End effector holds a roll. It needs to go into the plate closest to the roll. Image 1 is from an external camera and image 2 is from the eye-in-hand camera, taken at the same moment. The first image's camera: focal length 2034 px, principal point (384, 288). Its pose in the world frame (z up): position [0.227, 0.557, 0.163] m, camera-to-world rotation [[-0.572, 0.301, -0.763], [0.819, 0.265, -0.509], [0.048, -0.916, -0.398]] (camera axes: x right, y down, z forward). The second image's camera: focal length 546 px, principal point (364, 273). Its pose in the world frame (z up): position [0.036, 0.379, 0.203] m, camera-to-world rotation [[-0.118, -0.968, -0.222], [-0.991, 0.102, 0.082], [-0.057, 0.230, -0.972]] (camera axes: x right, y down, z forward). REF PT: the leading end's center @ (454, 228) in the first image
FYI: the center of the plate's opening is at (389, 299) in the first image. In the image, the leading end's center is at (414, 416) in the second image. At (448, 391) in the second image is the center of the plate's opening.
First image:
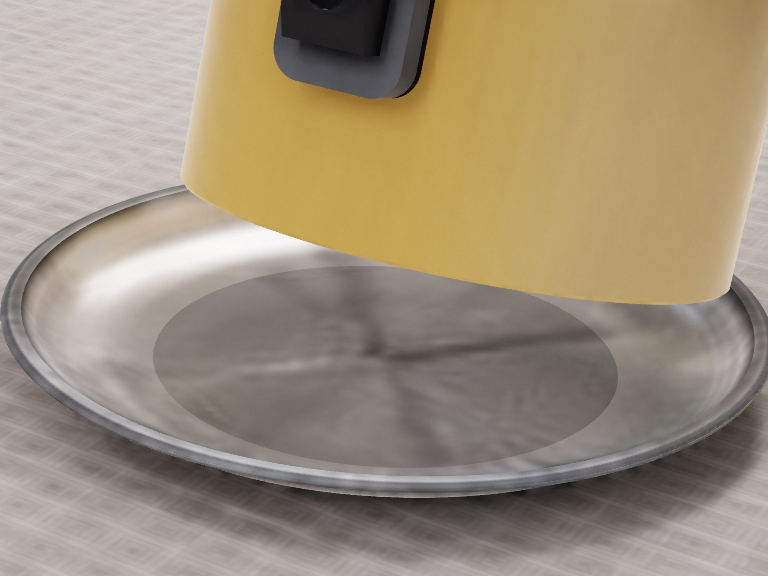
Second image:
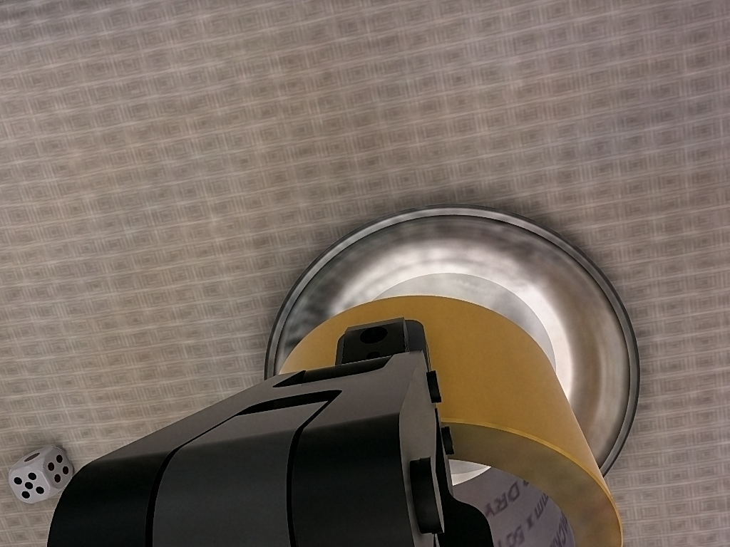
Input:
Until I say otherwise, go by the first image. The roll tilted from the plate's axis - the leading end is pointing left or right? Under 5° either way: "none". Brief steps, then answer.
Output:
Leading end at (454, 228)
30 mm back along its center line: (489, 59)
If it were straight, that would be at (465, 63)
The difference has a component of 24.2 px right
At about 5.85 px/mm, that's 24.2 / 5.85 = 4.1 mm
Its rear end leans asin(4.1 / 30) = 8° that way, so its leading end points left
Answer: Left
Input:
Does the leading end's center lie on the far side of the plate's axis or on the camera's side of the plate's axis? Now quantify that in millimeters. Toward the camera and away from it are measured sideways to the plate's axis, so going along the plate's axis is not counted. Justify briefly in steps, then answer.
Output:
The first image: leading end at (454, 228), plate at (389, 299)
The second image: leading end at (414, 416), plate at (448, 391)
Let g be the gap along the axis, d the offset away from the first image's camera, and s the offset to the right in the first image
s ≈ 10.8 mm
In the first image it looks 13.1 mm out along the axis: 0.92 g + 0.4 d - 0.01 s = 13.1
In the second image it looks 6.2 mm out along the axis: 0.44 g + 0.8 d + 0.4 s = 6.2
Solving: g = 17.5 mm, d = -7.3 mm
Answer: 7.3 mm to the camera's side
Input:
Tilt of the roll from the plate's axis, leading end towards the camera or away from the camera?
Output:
Towards
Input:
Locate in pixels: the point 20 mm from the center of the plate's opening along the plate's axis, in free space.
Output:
(394, 196)
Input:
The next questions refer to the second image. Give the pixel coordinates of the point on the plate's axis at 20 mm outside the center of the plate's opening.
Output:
(453, 417)
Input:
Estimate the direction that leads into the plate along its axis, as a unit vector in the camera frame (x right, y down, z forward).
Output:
[0.06, -0.23, 0.97]
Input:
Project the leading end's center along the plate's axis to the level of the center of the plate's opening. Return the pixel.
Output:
(413, 393)
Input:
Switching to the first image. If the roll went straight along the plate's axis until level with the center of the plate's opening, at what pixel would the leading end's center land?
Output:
(448, 319)
